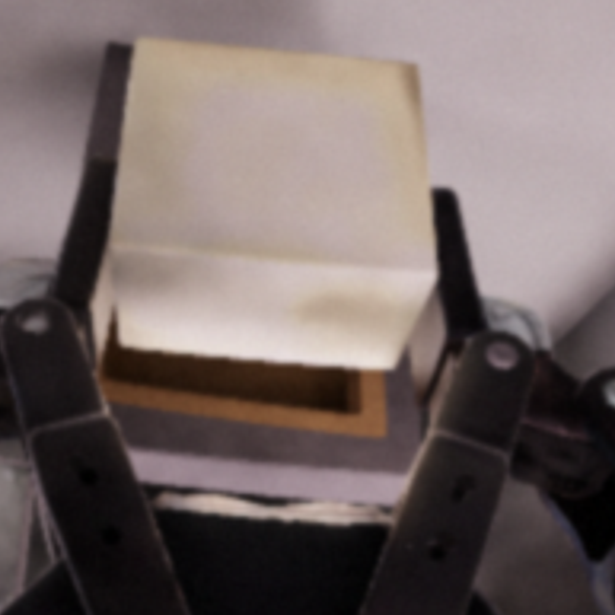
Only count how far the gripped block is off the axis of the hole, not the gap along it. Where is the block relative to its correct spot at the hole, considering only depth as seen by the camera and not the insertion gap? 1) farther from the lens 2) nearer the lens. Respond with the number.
2
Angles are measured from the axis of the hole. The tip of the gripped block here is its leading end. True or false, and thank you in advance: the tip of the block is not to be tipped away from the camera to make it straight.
True
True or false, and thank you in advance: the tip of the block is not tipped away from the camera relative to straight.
False
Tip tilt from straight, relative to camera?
5° away from the camera.
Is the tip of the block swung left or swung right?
It's swung right.
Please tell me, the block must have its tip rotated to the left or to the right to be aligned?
To the left.
